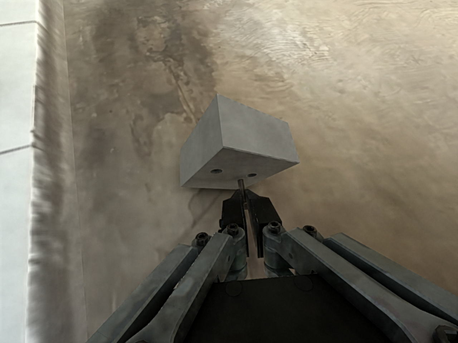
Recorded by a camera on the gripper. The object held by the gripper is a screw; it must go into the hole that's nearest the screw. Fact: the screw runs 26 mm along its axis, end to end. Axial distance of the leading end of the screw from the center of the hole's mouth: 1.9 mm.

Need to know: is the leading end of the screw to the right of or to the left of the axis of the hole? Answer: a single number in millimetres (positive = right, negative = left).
-10.0

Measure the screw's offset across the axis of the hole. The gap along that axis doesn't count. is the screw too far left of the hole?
yes

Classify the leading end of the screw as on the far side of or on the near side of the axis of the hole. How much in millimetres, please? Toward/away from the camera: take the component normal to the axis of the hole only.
Can't tell exactly from this view: somewhere between 7.0 mm to the near side and 6.0 mm to the far side. A closer look or another angle would help.

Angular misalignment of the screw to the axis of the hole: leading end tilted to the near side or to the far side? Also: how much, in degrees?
near side, 1°
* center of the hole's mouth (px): (251, 175)
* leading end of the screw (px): (240, 179)
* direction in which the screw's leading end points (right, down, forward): [-0.12, -0.93, 0.34]
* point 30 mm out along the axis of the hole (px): (257, 210)
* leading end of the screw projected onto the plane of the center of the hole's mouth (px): (240, 177)
